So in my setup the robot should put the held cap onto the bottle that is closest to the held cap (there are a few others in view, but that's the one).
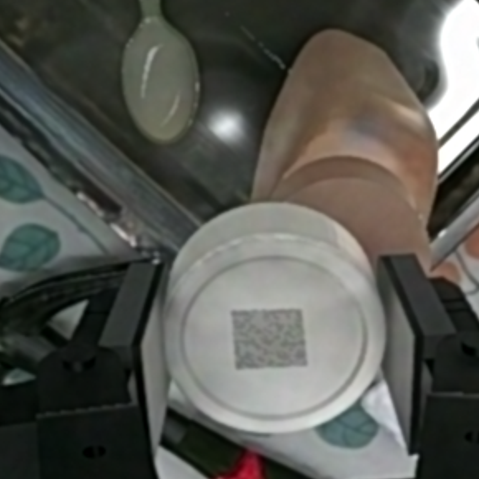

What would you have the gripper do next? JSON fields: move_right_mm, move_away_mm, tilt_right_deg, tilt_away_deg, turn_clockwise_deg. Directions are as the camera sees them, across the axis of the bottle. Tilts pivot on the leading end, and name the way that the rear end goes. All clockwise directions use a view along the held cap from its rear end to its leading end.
{"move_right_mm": 15.2, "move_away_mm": -2.9, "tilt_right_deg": -4, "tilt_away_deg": 0, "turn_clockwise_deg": 0}
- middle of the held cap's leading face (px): (271, 300)
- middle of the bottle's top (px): (345, 261)
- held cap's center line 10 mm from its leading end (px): (272, 323)
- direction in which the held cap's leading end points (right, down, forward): [-0.03, -0.21, 0.98]
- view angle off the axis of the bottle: 22°
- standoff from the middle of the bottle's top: 13 mm
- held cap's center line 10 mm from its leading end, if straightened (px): (269, 322)
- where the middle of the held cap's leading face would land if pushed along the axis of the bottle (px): (273, 275)
